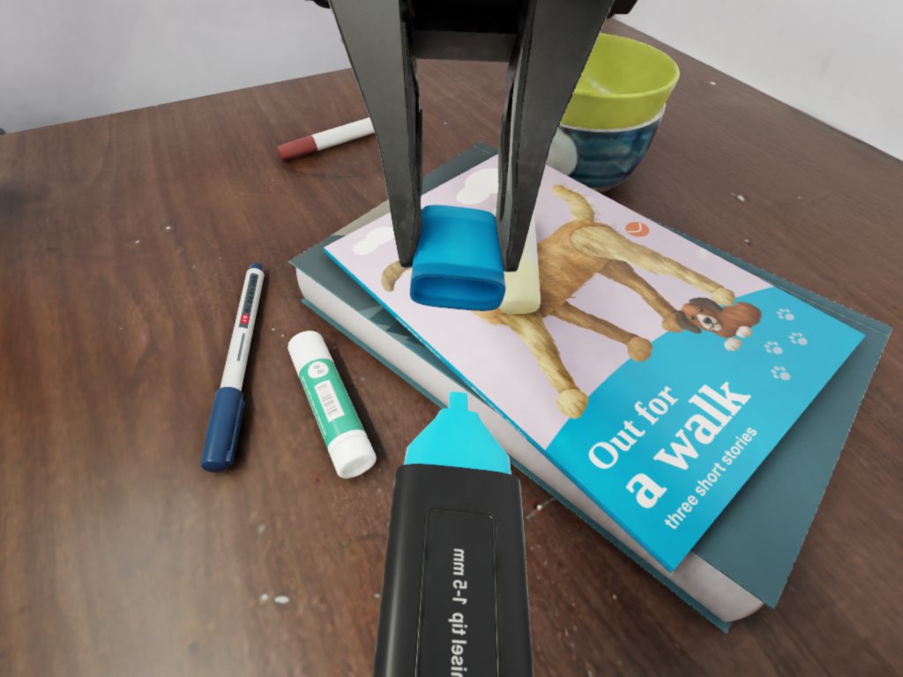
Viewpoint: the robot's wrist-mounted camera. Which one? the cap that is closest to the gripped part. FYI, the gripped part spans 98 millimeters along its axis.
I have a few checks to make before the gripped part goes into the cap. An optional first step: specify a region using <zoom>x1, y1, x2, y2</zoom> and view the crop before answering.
<zoom>370, 230, 660, 520</zoom>
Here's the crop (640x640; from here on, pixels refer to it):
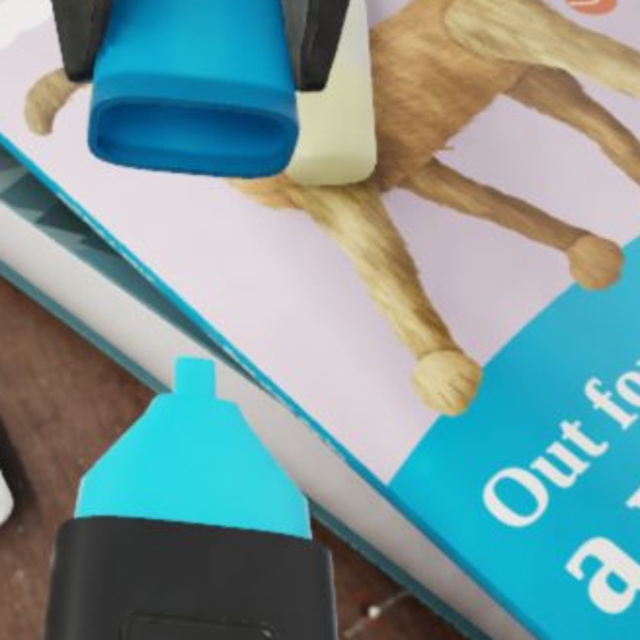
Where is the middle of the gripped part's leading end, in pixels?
(194, 358)
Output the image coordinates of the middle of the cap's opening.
(192, 139)
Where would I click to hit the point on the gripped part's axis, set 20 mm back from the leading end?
(191, 510)
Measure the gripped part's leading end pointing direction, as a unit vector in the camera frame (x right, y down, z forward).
[0.03, -0.70, 0.71]
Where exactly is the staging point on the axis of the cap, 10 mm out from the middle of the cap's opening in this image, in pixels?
(192, 198)
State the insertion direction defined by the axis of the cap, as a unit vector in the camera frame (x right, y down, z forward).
[0.01, -0.78, 0.62]
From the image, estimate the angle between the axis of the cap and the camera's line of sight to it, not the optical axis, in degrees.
46
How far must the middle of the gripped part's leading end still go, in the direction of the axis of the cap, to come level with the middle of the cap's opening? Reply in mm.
29 mm
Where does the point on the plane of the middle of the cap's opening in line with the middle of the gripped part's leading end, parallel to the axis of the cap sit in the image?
(194, 169)
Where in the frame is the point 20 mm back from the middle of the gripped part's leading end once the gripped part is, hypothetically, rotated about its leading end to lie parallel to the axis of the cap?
(195, 521)
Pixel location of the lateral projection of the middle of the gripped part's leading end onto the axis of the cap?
(192, 330)
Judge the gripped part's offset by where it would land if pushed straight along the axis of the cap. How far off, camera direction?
6 mm too far from the camera.
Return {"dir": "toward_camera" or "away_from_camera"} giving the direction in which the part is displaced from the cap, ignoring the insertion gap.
{"dir": "away_from_camera"}
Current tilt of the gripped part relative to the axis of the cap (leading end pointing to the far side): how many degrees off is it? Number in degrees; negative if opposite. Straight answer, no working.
7
